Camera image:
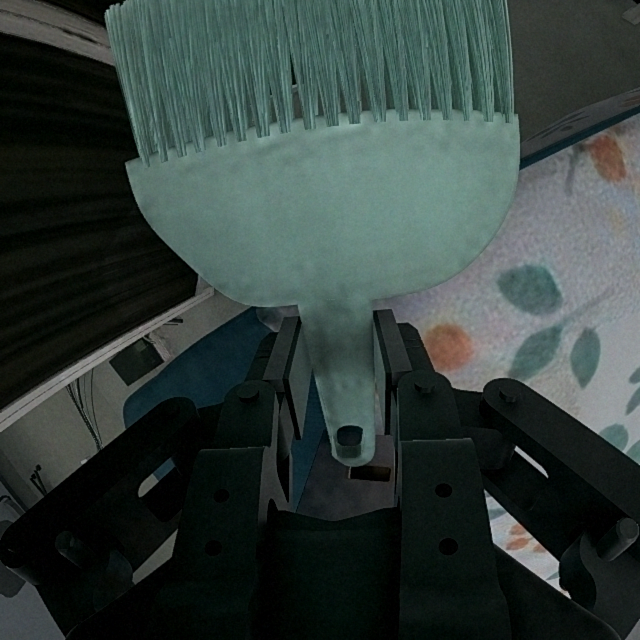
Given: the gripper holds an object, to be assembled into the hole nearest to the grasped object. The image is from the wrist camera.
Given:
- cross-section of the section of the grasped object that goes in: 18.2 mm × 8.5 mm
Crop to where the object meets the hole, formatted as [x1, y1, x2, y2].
[280, 310, 470, 500]
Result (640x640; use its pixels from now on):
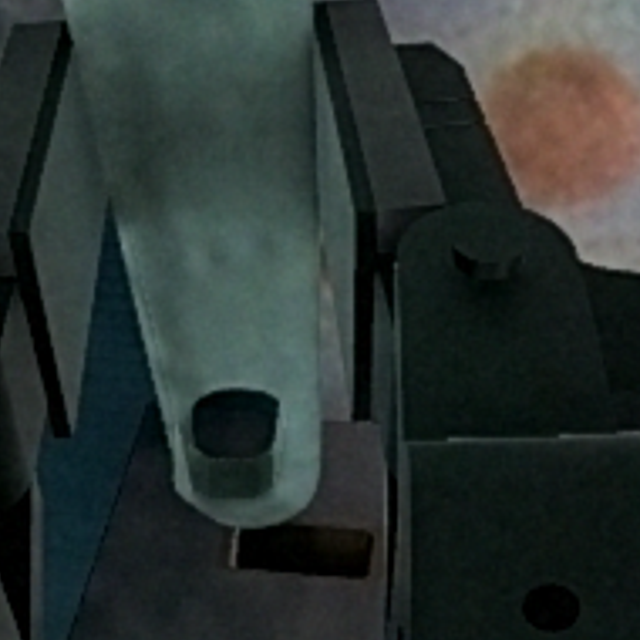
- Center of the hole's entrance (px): (303, 549)
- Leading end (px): (254, 508)
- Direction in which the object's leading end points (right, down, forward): [0.13, 0.88, 0.46]
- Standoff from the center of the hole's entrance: 8.2 mm
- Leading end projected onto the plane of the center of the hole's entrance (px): (251, 549)
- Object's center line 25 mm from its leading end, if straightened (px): (263, 361)
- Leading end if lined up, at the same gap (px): (307, 507)
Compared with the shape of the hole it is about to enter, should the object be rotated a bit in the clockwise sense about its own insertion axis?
Yes
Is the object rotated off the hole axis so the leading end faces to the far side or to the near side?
Far side
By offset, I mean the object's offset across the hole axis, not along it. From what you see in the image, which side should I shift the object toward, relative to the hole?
The right
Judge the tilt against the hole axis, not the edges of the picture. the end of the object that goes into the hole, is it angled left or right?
right
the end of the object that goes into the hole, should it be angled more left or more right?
left
